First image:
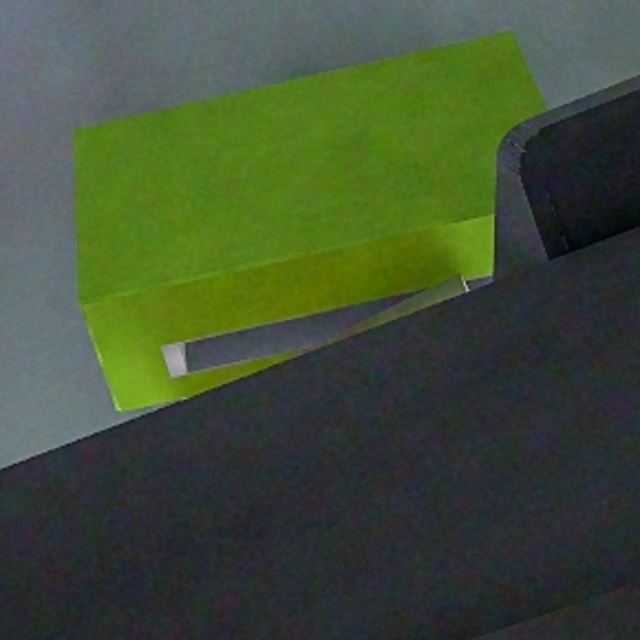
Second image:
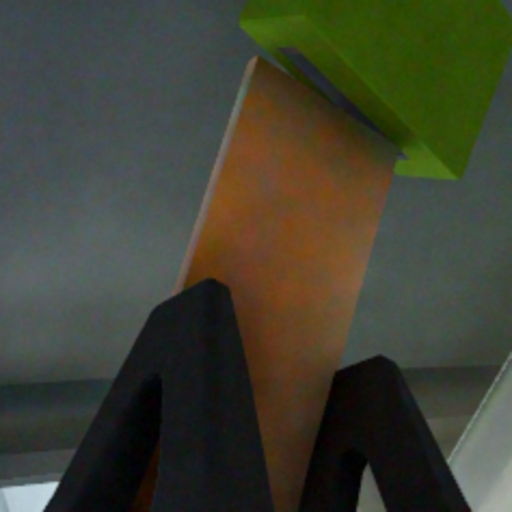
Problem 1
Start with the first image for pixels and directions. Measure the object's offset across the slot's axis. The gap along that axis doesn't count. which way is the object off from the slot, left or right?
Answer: left

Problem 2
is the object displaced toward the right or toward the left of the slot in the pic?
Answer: toward the left

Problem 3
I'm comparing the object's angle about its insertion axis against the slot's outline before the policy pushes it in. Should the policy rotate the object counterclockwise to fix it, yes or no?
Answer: No.

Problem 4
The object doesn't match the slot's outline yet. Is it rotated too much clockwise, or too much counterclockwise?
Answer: It's rotated too much counterclockwise.

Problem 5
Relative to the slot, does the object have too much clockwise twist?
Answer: No.

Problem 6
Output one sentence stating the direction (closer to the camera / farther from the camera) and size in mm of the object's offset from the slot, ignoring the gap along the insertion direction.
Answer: The object is 3 mm farther from the camera.

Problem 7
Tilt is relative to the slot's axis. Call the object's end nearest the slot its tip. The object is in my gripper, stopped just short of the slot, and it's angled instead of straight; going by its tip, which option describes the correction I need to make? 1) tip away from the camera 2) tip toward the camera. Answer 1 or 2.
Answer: 2

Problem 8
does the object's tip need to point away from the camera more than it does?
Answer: no

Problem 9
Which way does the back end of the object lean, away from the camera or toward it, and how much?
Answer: Toward the camera, 8 degrees.
